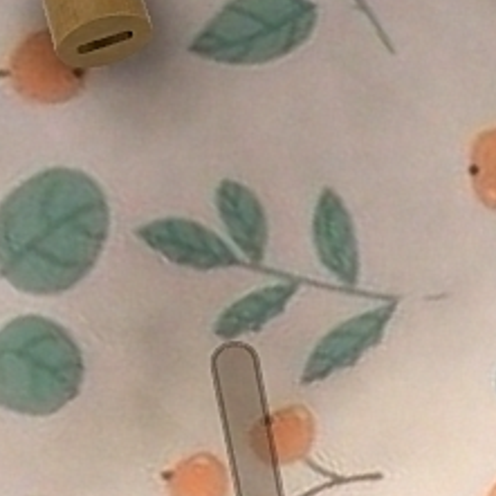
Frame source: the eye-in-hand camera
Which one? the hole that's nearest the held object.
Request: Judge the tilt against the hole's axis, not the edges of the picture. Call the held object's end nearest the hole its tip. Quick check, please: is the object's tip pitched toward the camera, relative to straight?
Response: No

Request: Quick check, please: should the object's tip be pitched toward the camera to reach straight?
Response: Yes

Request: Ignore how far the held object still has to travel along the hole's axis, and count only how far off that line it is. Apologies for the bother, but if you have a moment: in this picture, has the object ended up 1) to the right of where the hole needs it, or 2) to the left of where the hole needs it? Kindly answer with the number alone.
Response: 1

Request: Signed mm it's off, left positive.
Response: -7.3 mm

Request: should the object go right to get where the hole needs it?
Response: no

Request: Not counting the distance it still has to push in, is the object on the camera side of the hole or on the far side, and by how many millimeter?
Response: On the far side, 7.6 mm.

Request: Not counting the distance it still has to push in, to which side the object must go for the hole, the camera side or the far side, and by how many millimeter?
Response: To the camera side, 7.6 mm.

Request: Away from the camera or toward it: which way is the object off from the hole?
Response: away

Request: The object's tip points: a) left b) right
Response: b

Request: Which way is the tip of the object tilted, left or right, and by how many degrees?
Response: Right, 6 degrees
